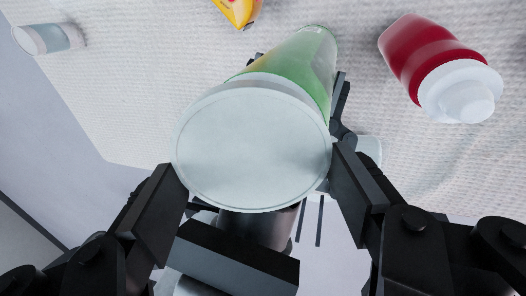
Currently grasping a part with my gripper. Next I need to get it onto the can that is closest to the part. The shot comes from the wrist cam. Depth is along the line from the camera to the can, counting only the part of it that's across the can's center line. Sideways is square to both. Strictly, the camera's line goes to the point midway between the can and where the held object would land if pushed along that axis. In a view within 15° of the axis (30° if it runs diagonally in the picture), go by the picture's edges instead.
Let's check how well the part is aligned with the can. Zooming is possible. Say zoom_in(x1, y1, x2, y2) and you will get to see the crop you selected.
zoom_in(140, 0, 400, 260)
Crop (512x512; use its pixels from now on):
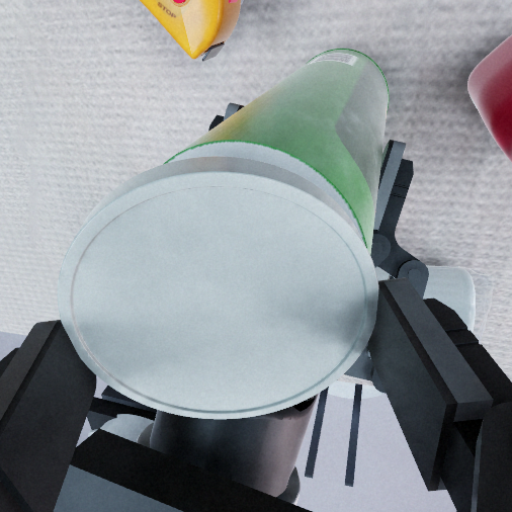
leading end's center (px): [221, 301]
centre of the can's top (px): [242, 264]
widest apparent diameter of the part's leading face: 300 px
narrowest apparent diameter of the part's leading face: 239 px
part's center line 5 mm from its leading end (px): [221, 315]
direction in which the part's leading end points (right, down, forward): [-0.03, -0.61, 0.80]
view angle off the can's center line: 36°
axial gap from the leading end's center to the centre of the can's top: 18.9 mm
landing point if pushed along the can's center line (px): [244, 260]
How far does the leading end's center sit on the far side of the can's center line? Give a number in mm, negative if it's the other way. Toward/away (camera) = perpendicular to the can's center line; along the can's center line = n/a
-1.4
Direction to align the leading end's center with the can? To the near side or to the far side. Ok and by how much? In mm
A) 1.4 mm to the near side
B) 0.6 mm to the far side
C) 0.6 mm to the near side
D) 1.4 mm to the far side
D
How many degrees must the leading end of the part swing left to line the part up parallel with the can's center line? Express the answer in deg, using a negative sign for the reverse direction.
-17
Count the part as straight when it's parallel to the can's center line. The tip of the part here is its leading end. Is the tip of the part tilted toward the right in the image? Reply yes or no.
no
